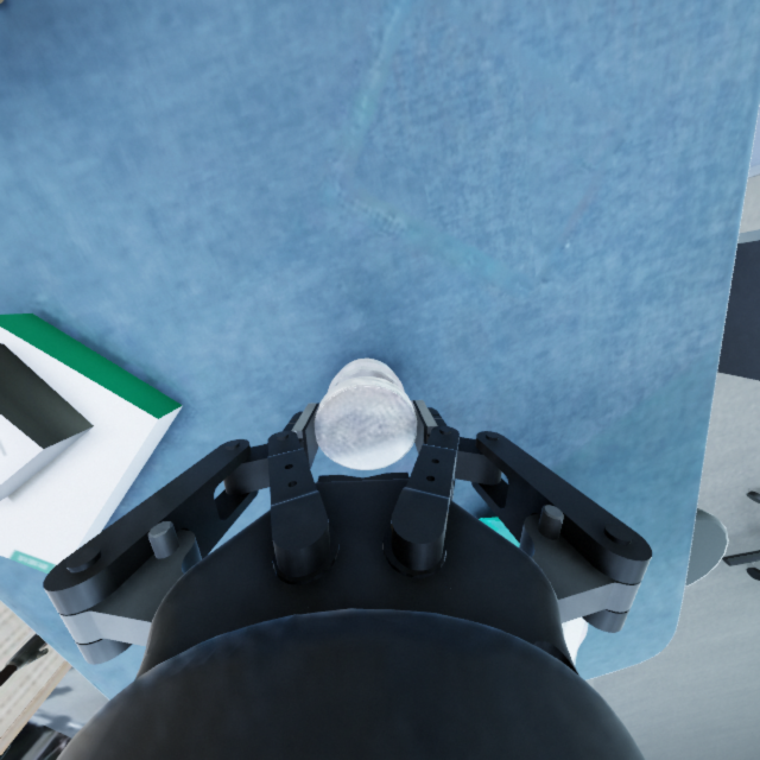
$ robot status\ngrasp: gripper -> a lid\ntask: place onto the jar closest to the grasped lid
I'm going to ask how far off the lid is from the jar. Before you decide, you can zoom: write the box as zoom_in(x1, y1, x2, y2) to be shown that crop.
zoom_in(290, 340, 450, 500)
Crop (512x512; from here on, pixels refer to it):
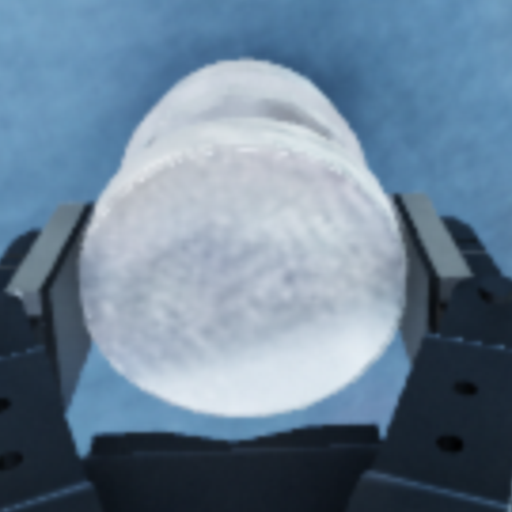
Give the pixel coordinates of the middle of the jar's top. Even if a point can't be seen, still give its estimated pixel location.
(244, 209)
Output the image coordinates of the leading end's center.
(244, 256)
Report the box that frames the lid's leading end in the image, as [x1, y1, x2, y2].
[88, 115, 397, 377]
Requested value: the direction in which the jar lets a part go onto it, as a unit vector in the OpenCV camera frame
[-0.04, -0.30, 0.95]
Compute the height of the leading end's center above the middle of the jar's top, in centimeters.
2.14 cm
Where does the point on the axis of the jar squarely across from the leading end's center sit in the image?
(243, 255)
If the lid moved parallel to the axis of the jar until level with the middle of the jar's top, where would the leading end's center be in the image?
(245, 209)
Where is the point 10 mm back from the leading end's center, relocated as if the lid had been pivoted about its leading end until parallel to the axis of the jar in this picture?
(244, 282)
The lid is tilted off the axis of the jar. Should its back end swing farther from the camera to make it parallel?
no
